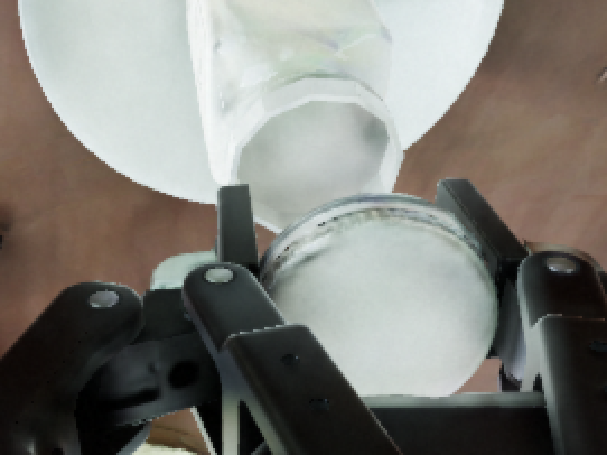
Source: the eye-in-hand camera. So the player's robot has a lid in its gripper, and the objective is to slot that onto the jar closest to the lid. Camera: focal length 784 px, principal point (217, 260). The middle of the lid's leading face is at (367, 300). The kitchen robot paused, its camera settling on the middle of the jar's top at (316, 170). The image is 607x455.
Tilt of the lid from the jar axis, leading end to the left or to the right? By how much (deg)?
0°
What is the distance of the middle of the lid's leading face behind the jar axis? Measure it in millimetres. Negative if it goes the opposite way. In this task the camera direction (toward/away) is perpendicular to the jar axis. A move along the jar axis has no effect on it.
+3.0
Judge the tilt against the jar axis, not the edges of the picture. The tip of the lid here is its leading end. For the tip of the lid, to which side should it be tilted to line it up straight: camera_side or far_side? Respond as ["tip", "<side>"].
["tip", "camera_side"]
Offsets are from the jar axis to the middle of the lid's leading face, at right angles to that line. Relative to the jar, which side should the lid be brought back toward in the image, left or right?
Left
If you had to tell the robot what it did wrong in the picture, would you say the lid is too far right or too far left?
I'd say it's too far right.
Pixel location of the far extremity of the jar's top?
(336, 230)
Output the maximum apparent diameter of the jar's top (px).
178
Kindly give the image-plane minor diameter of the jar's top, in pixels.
136
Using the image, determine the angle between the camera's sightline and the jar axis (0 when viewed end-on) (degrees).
39
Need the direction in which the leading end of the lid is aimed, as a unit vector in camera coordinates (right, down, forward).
[-0.01, -0.48, 0.88]
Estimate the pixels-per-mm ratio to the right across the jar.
4.6
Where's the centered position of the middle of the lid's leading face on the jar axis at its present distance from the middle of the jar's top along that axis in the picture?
(355, 293)
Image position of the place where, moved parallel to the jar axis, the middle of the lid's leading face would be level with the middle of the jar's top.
(326, 177)
